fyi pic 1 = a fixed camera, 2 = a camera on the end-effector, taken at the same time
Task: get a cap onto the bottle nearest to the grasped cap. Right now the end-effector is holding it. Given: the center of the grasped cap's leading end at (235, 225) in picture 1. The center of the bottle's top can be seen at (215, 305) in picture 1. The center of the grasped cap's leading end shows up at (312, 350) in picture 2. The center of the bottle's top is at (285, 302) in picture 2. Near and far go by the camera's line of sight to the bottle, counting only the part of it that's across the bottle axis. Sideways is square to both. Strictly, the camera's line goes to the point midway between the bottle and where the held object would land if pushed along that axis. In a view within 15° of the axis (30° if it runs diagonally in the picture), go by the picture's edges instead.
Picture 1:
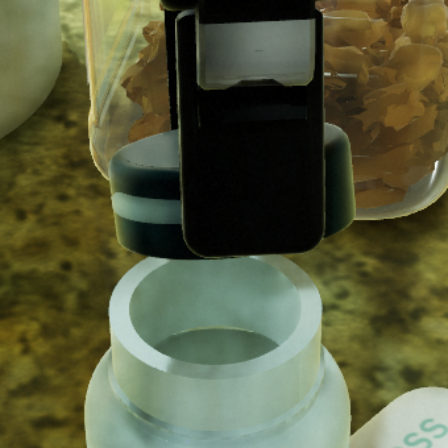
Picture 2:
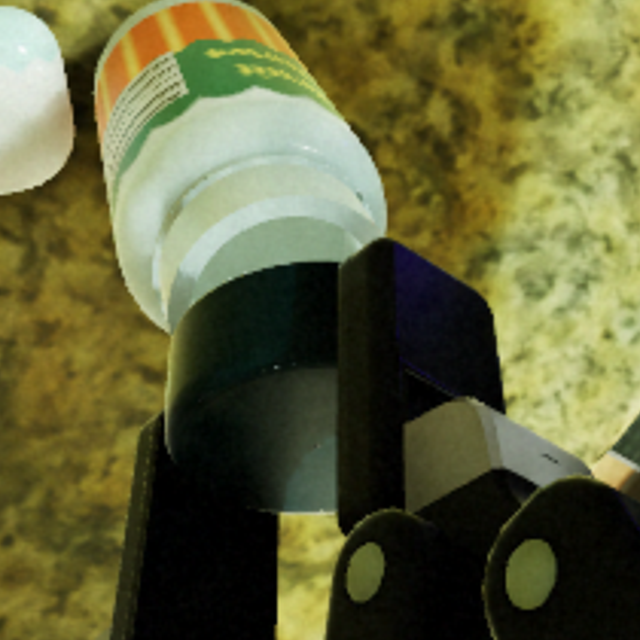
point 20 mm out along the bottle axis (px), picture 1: (213, 217)
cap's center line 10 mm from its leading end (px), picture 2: (316, 414)
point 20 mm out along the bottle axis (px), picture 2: (317, 375)
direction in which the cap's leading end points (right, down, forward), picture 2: [-0.04, -0.64, 0.77]
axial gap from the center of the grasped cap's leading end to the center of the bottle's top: 20.5 mm
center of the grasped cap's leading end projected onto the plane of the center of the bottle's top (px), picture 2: (280, 277)
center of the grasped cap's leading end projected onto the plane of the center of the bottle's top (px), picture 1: (236, 316)

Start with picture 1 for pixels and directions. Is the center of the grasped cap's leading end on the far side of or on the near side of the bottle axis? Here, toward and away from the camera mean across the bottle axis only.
near side

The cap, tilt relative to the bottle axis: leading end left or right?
right

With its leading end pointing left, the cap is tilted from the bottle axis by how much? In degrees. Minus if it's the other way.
-6

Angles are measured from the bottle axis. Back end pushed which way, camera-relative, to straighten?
Toward the camera.

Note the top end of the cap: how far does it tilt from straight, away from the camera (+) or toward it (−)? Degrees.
23°

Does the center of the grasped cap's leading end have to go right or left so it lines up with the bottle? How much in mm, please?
3.7 mm left
